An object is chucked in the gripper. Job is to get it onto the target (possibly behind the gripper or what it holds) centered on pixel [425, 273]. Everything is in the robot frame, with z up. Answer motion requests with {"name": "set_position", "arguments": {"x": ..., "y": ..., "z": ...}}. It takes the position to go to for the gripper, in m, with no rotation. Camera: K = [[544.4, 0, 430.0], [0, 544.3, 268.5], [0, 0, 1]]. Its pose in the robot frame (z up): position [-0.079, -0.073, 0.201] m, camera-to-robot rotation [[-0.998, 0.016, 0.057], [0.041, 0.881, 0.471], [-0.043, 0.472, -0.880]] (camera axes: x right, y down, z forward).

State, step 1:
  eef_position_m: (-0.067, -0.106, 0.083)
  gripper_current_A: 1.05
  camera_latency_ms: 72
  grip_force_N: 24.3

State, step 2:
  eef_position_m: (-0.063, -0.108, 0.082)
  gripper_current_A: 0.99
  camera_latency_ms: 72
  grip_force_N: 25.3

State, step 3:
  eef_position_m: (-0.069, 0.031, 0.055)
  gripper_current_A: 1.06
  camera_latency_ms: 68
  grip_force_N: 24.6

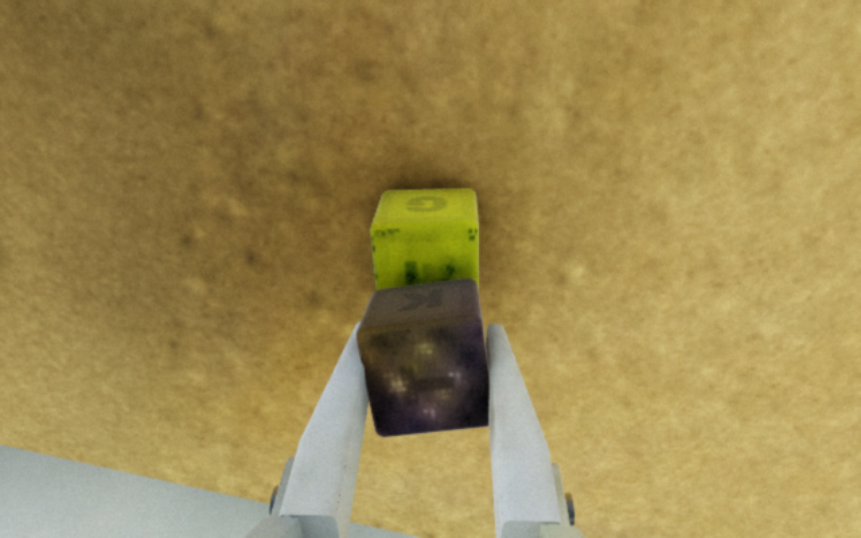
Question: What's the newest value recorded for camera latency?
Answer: 68 ms

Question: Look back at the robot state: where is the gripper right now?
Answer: (-0.069, 0.031, 0.055)

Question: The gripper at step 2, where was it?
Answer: (-0.063, -0.108, 0.082)

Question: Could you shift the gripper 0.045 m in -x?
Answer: {"name": "set_position", "arguments": {"x": -0.114, "y": 0.031, "z": 0.055}}

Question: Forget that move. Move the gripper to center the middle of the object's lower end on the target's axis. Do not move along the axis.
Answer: {"name": "set_position", "arguments": {"x": -0.068, "y": 0.011, "z": 0.055}}
